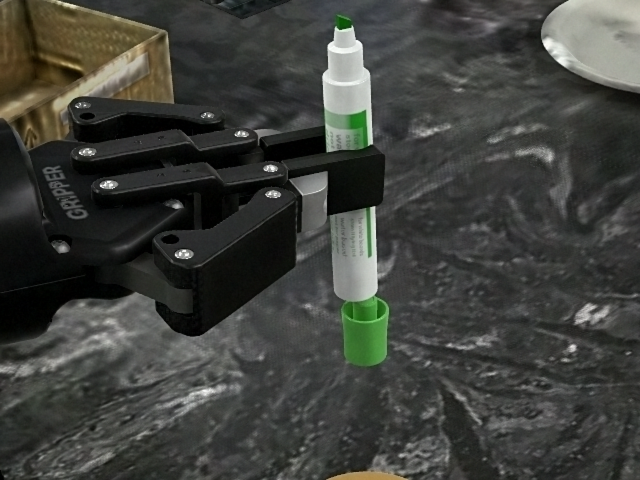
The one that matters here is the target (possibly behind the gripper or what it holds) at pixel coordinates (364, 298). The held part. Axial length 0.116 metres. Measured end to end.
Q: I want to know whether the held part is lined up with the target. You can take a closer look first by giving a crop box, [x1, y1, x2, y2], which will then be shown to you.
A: [290, 200, 430, 340]
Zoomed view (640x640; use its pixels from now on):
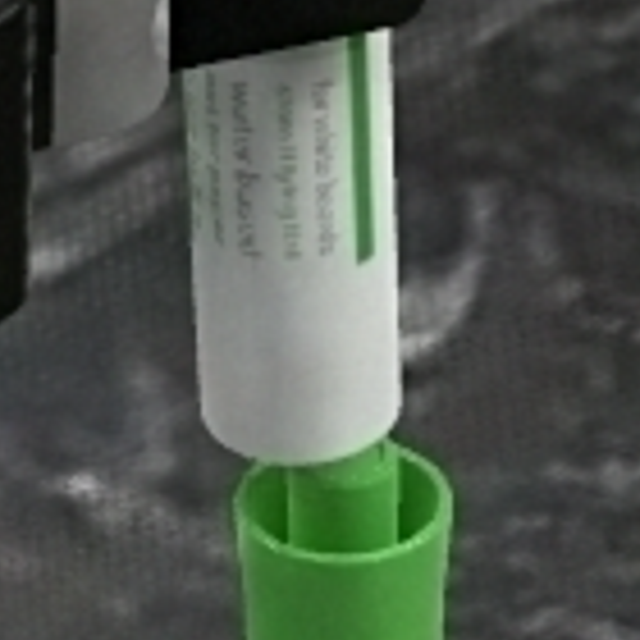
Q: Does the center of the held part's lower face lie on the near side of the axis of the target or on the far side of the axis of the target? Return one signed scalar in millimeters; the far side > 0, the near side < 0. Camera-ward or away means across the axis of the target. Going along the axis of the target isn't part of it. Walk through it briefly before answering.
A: Leading end at (301, 411), target at (342, 452)
Gap along the axis ≈ 6.3 mm
Pushed straight on, it lands at (302, 472)
Its miss has a component of 19.2 px to the near side
Scale that way ≈ 6.79 px/mm
Offset = 19.2 / 6.79 = 2.8 mm
=> -2.8
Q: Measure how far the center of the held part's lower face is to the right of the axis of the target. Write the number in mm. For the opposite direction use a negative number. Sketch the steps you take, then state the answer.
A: Leading end at (301, 411), target at (342, 452)
Gap along the axis ≈ 6.3 mm
Pushed straight on, it lands at (302, 472)
Its miss has a component of 40.7 px left
Scale that way ≈ 11.7 px/mm
Offset = 40.7 / 11.7 = 3.5 mm
=> -3.5
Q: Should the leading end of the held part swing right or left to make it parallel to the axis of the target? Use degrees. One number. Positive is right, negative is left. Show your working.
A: Leading end at (301, 411)
30 mm back along its center line: (287, 112)
If it were straight, that would be at (294, 113)
The difference has a component of 7.2 px left
At about 12.15 px/mm, that's 7.2 / 12.15 = 0.6 mm
Its rear end leans asin(0.6 / 30) = 1° that way, so its leading end points right
=> -1
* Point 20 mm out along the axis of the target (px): (339, 258)
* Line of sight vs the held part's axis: 55°
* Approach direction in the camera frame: [0.03, 0.84, 0.54]
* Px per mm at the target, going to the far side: 6.8
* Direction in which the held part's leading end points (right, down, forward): [0.05, 0.84, 0.54]
